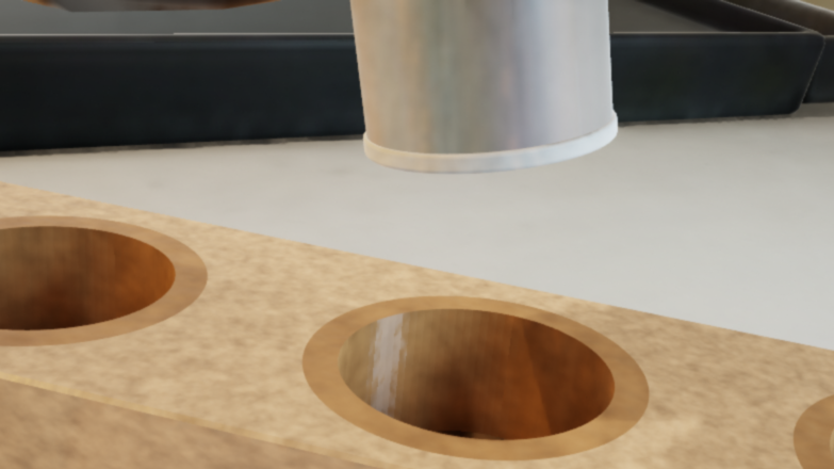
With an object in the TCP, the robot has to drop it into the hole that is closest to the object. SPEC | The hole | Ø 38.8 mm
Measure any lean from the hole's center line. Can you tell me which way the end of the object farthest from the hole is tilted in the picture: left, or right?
Left

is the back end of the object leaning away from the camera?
yes

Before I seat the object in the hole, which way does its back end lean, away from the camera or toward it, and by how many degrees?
Away from the camera, by 2.4 degrees.

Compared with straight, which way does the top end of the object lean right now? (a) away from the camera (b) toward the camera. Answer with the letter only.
a

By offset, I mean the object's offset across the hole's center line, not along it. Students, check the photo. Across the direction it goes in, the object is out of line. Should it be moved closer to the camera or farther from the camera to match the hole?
Closer

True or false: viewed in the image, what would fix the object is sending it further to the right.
True

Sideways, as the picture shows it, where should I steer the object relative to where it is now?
Further right
